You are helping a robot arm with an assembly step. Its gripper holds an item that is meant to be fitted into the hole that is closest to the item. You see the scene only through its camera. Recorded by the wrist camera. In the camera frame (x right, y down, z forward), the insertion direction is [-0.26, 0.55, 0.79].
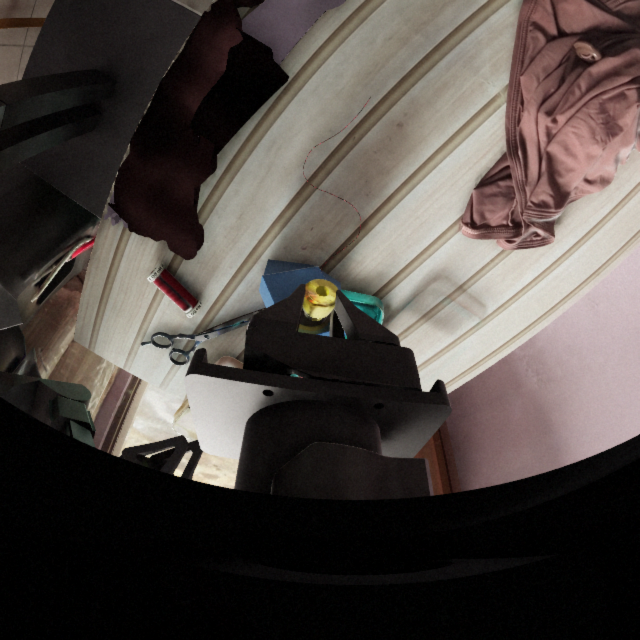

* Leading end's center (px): [314, 313]
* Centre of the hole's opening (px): [308, 310]
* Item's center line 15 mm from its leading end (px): [319, 299]
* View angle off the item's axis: 39 deg
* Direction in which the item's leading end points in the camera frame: [-0.24, 0.57, 0.79]
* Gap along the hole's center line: 4 mm
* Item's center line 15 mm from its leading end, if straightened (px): [320, 299]
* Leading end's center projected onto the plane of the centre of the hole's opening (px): [312, 316]
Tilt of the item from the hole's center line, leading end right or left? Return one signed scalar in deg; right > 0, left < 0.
2
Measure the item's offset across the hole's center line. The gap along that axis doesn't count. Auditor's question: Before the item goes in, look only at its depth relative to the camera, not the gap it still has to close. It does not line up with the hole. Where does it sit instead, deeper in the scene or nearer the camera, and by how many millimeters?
Nearer the camera, 4 mm
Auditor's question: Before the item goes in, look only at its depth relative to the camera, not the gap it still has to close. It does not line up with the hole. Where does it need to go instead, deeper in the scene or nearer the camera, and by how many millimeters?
Deeper in the scene, 4 mm
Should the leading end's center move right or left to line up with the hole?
Left
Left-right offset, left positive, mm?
-4 mm
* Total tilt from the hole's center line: 2 deg
